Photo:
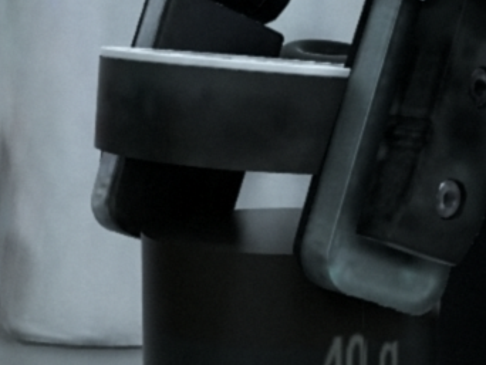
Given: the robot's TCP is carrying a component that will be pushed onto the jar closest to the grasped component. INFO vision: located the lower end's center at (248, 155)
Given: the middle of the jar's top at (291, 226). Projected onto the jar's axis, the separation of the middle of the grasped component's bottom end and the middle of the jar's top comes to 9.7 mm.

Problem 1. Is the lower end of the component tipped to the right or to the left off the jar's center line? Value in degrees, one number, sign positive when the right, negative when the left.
-4
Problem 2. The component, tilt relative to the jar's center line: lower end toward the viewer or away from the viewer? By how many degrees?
0°
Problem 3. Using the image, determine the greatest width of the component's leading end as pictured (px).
305
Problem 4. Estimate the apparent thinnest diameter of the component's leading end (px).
28
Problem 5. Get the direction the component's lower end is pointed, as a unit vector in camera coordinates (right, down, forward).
[-0.08, 0.99, 0.11]
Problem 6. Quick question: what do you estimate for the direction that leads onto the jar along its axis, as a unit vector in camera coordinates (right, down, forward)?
[-0.01, 0.99, 0.12]
